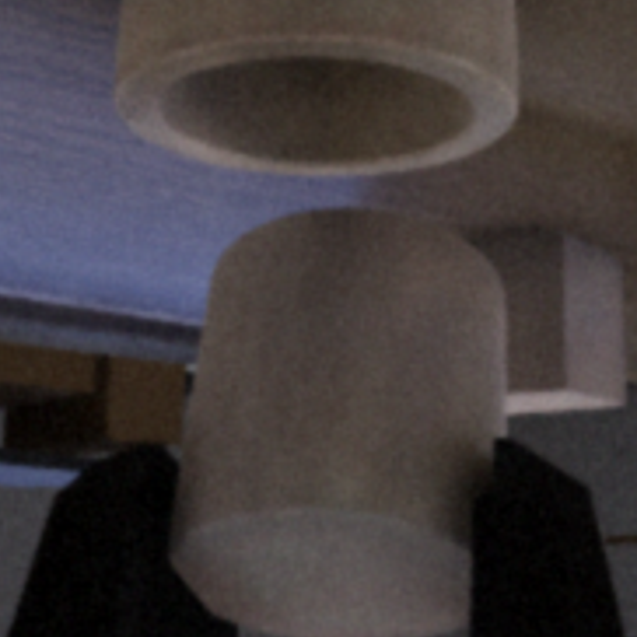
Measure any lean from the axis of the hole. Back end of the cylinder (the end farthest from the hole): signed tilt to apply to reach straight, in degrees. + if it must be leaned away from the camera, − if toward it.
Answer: 24°
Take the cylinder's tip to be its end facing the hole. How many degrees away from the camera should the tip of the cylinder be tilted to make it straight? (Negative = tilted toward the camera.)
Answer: -24°
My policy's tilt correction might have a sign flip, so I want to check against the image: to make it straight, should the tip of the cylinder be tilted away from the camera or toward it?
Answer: The tip should be tilted toward the camera.
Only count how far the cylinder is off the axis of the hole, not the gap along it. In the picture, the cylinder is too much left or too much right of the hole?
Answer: Too much right
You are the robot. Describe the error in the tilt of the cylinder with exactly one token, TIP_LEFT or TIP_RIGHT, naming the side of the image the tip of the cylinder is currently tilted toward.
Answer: TIP_RIGHT
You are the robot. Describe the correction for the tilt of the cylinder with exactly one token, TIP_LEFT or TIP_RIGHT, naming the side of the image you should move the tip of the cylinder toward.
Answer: TIP_LEFT
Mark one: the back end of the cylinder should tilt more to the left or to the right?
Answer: right
